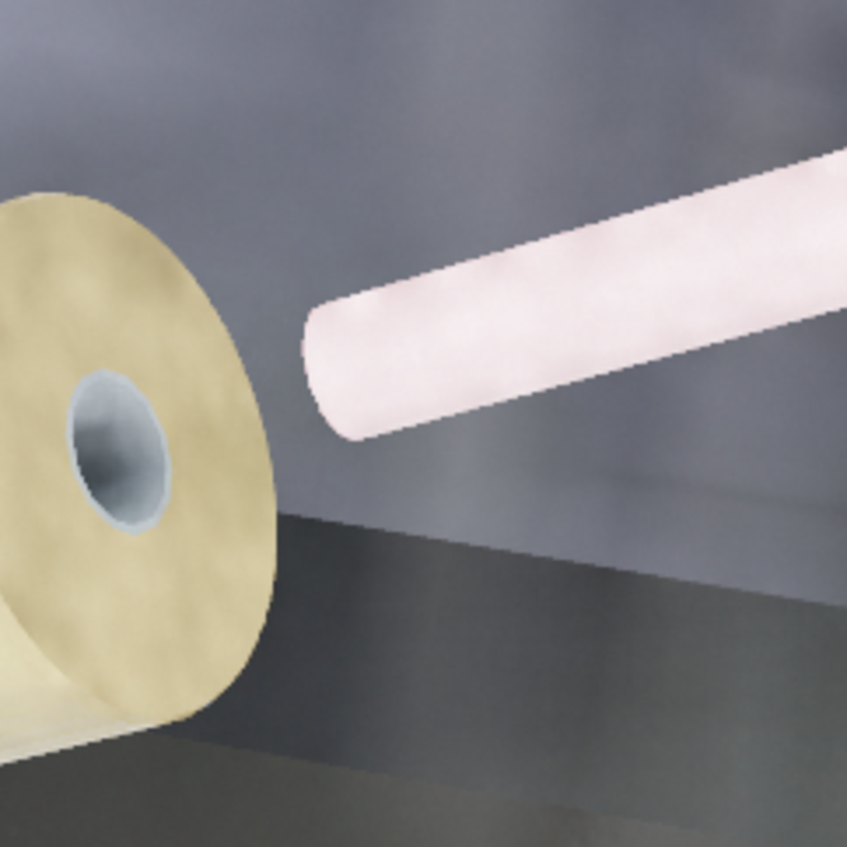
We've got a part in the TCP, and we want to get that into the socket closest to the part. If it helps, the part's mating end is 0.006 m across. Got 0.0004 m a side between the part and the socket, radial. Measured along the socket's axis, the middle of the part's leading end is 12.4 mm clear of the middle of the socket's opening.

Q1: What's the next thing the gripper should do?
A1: Swing the part's rear end 3° to the near side, pivoting on its leading end. Move the part 0.6 mm toward the bottom of the picture. Then guide it straight in.

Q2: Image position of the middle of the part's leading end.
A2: (340, 371)

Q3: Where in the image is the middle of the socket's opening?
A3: (120, 451)

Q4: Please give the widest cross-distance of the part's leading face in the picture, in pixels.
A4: 139

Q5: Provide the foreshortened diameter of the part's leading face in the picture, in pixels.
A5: 65

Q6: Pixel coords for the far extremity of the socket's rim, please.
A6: (161, 439)

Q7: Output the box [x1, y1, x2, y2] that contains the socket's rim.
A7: [72, 379, 165, 524]

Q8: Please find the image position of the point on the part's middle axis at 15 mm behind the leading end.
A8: (656, 282)

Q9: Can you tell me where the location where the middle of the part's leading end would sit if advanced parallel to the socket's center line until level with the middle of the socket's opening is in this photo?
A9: (111, 440)

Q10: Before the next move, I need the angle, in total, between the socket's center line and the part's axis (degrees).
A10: 3
